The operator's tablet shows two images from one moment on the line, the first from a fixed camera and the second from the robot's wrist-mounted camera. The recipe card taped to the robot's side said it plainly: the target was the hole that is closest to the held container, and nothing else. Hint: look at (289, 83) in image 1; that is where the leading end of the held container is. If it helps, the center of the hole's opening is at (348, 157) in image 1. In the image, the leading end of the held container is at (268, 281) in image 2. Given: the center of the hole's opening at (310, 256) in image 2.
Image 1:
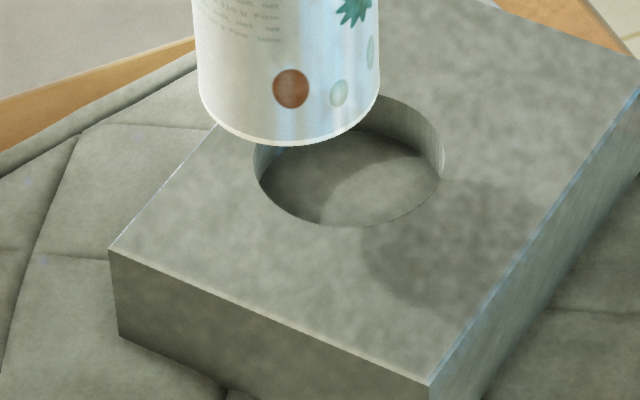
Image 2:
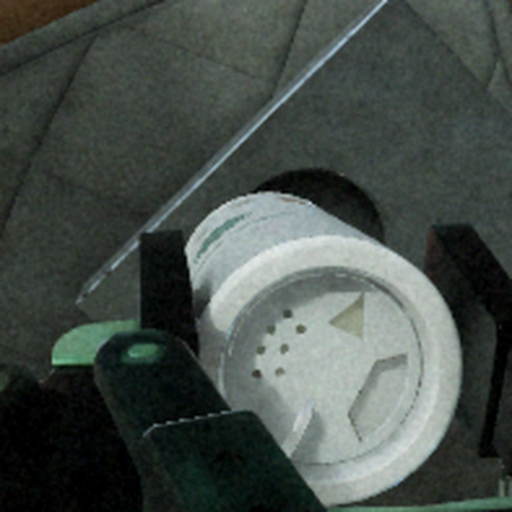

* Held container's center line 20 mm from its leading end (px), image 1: (286, 18)
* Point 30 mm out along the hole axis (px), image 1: (346, 64)
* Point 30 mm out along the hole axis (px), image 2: (328, 272)
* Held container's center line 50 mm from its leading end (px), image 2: (295, 327)
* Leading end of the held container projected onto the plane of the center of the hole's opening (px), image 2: (257, 264)
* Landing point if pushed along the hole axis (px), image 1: (294, 175)
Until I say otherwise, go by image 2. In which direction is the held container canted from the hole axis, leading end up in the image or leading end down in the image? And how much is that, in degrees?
Up, 1°
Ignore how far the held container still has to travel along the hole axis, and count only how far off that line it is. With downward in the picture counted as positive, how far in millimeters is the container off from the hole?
+2 mm
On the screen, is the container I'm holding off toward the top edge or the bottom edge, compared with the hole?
bottom
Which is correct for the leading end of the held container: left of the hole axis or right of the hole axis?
Left
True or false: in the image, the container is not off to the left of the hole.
False
